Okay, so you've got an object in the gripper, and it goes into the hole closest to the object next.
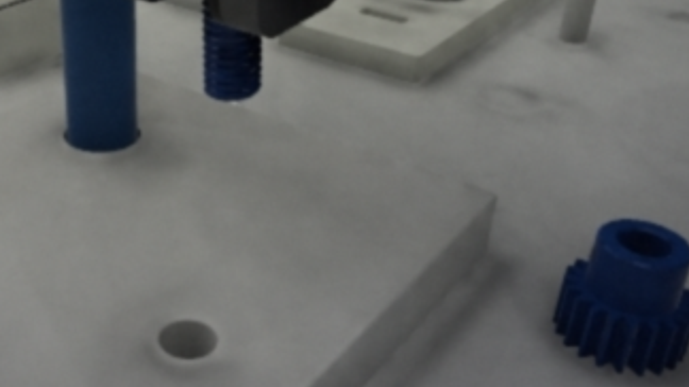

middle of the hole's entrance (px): [188, 338]
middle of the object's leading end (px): [232, 89]
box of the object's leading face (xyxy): [203, 76, 261, 102]
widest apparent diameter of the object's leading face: 57 px
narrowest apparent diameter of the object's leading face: 27 px
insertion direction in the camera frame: [0.00, 0.87, 0.49]
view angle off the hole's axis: 50 degrees
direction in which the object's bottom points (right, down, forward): [0.04, 0.85, 0.53]
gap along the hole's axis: 42.0 mm
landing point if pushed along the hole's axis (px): [222, 331]
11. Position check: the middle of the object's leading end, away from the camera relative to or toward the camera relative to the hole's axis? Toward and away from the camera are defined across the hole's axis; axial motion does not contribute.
away
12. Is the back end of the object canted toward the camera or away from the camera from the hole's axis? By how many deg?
toward, 3 degrees
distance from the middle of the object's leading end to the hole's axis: 5.7 mm
